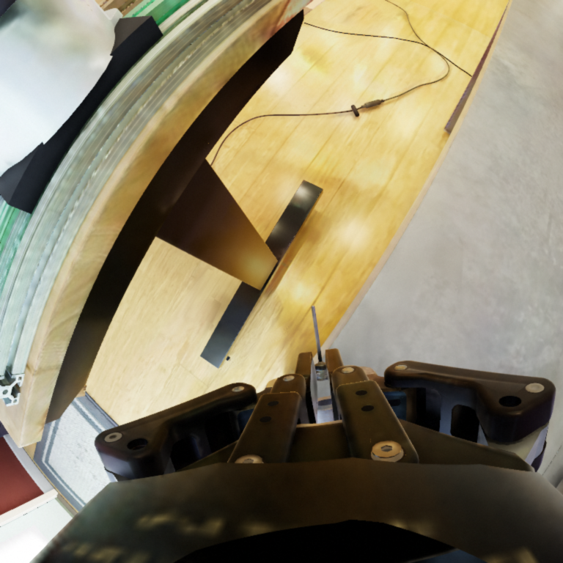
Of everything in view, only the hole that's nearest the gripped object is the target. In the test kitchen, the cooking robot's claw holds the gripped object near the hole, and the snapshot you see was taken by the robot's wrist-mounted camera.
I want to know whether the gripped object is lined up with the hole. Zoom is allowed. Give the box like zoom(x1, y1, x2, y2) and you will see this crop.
zoom(270, 310, 380, 420)
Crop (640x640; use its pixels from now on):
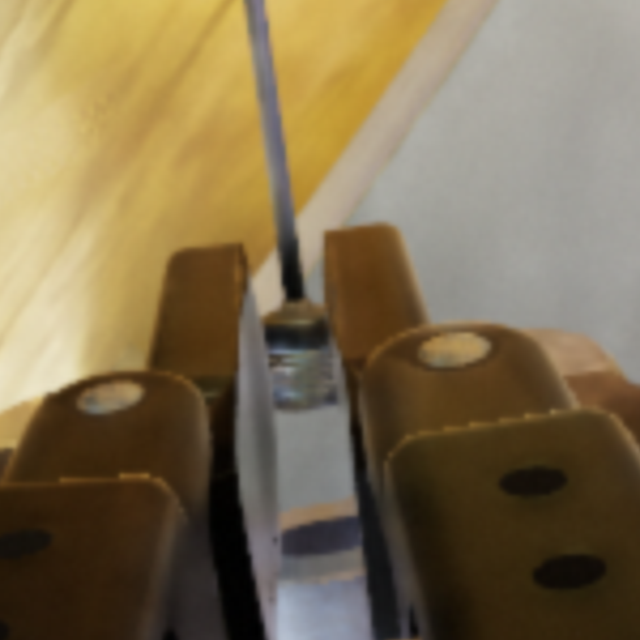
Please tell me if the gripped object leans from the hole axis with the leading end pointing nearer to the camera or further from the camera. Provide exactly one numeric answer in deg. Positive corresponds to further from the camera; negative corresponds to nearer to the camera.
3
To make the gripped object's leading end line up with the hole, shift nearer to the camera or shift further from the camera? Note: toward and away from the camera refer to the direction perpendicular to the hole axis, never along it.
nearer
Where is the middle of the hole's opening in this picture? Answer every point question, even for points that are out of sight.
(328, 536)
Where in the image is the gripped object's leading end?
(308, 401)
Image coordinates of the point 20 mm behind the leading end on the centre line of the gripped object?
(279, 181)
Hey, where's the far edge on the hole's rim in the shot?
(325, 519)
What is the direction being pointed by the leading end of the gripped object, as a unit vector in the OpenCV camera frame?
[0.14, 0.98, -0.11]
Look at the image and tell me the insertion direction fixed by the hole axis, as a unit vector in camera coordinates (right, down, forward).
[0.16, 0.98, -0.15]
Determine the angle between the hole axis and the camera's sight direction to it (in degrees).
74
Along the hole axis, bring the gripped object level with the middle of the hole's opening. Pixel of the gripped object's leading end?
(326, 519)
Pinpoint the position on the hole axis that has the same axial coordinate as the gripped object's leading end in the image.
(309, 414)
